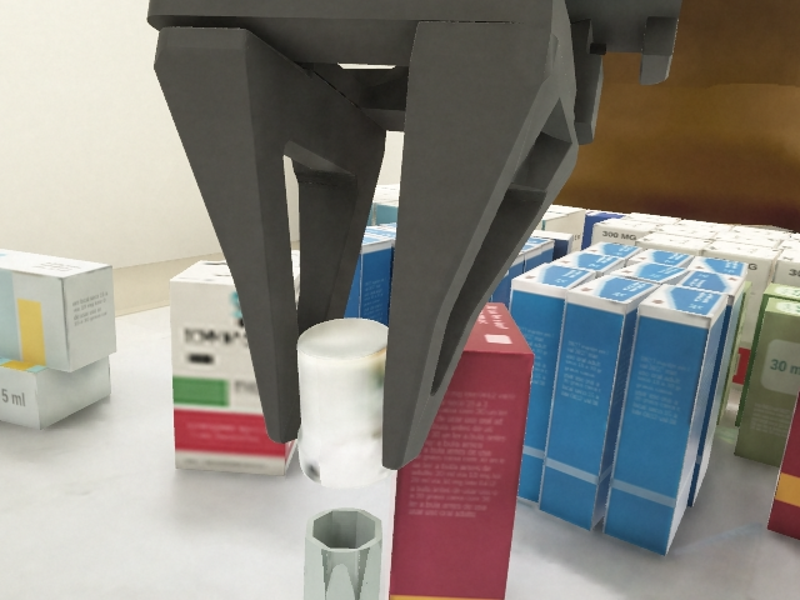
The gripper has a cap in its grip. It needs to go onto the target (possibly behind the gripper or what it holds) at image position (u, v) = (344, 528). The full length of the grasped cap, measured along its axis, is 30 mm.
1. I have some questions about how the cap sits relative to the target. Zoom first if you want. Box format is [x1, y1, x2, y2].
[100, 250, 450, 600]
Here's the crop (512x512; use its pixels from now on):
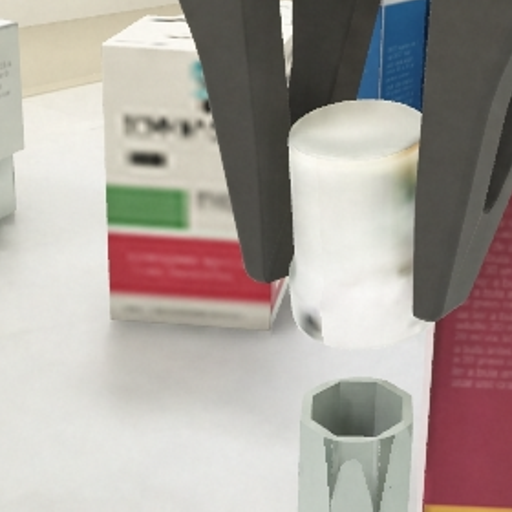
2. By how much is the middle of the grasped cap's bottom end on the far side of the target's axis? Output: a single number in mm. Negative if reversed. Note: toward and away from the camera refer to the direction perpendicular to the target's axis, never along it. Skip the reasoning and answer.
3
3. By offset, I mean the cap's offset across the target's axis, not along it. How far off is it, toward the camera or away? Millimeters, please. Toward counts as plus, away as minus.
-3 mm
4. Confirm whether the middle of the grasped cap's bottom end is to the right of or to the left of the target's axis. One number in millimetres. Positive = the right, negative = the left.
1
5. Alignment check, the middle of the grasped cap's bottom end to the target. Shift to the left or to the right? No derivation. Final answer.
Left
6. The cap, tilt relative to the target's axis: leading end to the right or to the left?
Right
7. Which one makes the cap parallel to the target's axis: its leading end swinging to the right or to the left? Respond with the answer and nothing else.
Left
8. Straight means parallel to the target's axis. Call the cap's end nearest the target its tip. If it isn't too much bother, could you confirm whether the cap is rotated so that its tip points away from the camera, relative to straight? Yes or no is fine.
Yes
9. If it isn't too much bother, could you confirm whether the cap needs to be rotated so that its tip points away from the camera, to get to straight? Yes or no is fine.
No
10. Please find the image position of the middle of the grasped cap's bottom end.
(370, 304)
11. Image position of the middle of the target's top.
(357, 407)
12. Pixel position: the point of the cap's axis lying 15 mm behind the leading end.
(364, 219)
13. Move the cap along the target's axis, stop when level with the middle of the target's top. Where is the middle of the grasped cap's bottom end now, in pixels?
(365, 397)
